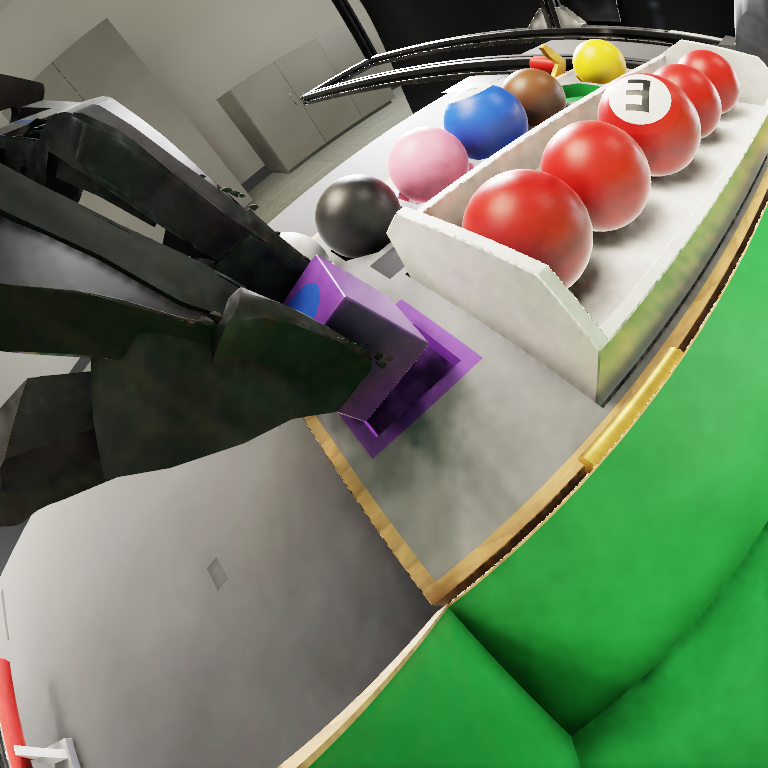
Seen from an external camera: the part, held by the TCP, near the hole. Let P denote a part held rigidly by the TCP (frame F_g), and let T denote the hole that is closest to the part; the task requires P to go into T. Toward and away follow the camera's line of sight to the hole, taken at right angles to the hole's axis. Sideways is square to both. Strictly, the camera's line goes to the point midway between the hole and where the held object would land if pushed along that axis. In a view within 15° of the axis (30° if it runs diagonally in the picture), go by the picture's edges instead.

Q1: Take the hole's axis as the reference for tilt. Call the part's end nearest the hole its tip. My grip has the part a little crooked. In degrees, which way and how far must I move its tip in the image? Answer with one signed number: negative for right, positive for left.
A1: 21.2°
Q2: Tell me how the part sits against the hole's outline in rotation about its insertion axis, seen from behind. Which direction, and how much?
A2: Clockwise, 7.3 degrees
